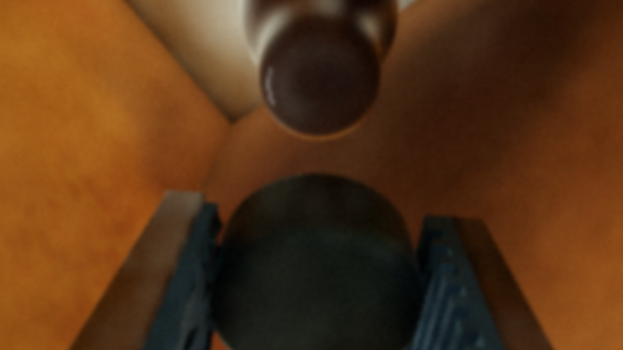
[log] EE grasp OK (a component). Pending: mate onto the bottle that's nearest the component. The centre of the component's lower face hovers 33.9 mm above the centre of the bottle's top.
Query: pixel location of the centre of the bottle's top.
[318, 91]

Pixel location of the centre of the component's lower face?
[316, 251]

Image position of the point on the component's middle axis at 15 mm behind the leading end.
[317, 318]

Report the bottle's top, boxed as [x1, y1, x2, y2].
[268, 40, 370, 136]

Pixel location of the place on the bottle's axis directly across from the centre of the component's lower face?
[317, 182]

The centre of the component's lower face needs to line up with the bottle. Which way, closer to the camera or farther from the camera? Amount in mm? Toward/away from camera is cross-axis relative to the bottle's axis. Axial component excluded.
closer, 14 mm

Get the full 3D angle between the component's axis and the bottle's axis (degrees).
2°
